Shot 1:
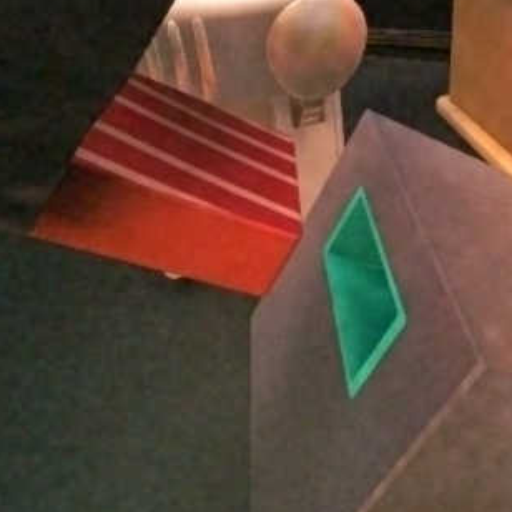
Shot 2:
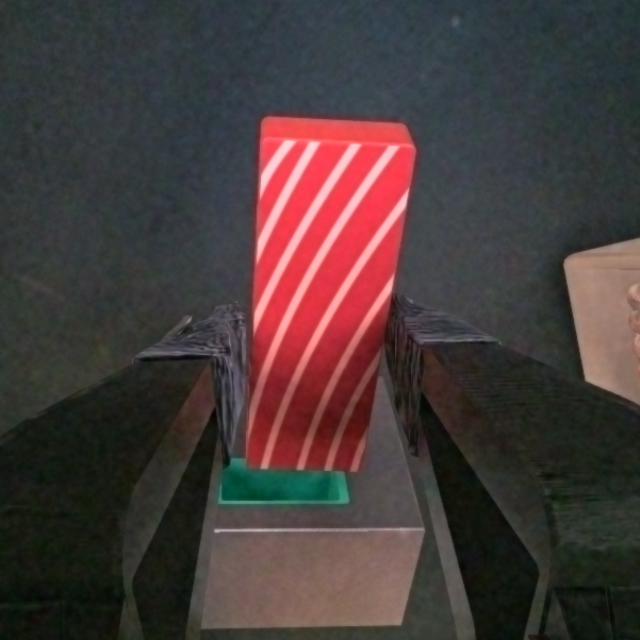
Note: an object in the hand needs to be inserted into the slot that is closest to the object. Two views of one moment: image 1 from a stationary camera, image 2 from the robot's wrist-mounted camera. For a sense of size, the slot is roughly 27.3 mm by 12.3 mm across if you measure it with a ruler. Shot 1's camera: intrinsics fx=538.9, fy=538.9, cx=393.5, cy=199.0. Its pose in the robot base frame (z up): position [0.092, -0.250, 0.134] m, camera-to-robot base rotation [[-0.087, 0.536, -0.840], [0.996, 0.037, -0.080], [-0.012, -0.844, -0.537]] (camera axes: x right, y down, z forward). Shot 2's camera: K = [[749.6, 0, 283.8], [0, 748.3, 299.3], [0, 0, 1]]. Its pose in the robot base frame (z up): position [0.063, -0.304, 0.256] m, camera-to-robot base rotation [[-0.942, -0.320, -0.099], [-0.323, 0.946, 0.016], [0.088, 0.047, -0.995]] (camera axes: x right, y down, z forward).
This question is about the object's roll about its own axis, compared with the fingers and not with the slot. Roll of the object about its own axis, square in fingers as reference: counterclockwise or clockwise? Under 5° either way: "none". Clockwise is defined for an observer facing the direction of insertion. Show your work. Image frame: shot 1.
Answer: Across its leading end, its midline runs from (267, 237) to (299, 180)
Square in the fingers, that would run from (267, 236) to (299, 181)
So it's rolled about 1° counterclockwise
So: none
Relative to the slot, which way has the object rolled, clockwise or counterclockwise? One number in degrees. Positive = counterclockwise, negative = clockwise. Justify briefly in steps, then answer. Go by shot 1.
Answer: Across its leading end, its midline runs from (267, 237) to (299, 180)
Matched to the slot, that would run from (267, 238) to (299, 179)
So it's rolled about 2° clockwise
So: -2
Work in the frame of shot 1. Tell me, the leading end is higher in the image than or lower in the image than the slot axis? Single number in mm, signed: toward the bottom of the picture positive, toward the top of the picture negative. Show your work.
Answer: Leading end at (283, 209), slot at (356, 278)
Gap along the axis ≈ 13.1 mm
Pushed straight in, it lands at (366, 237)
Its miss has a component of 41.4 px toward the top of the picture
Scale that way ≈ 6.94 px/mm
Offset = 41.4 / 6.94 = 6.0 mm
So: -6.0
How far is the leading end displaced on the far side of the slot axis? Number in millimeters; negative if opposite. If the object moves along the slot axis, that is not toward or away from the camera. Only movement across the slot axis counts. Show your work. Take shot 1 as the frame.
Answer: Shot 1: leading end at (283, 209), slot at (356, 278)
Shot 2: leading end at (302, 454), slot at (279, 480)
Let g be the gap along the axis, d the offset away from shot 1's camera, and s the offset downward in shot 1
s ≈ -6.0 mm
In shot 1 it looks 12.3 mm out along the axis: 0.91 g + 0.41 d + 0.02 s = 12.3
In shot 2 it looks 4.6 mm across the axis (right is positive): 0.78 d - 0.63 s = 4.6
Solving: g = 13.2 mm, d = 1.1 mm
So: 1.1
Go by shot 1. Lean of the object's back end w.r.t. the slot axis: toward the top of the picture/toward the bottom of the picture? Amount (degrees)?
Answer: 0°
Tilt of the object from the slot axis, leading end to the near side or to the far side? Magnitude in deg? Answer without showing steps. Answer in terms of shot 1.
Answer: 0°
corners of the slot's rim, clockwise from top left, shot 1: (360, 195), (398, 314), (351, 382), (326, 252)
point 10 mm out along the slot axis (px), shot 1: (292, 258)
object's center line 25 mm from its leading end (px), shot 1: (83, 141)
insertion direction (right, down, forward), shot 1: [0.84, 0.32, 0.43]
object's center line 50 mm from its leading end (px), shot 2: (323, 260)
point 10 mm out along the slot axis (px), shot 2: (282, 449)
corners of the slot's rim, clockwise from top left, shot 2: (221, 461), (334, 461), (340, 500), (221, 500)
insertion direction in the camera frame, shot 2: [-0.07, 0.83, 0.55]
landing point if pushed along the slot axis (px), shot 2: (298, 495)
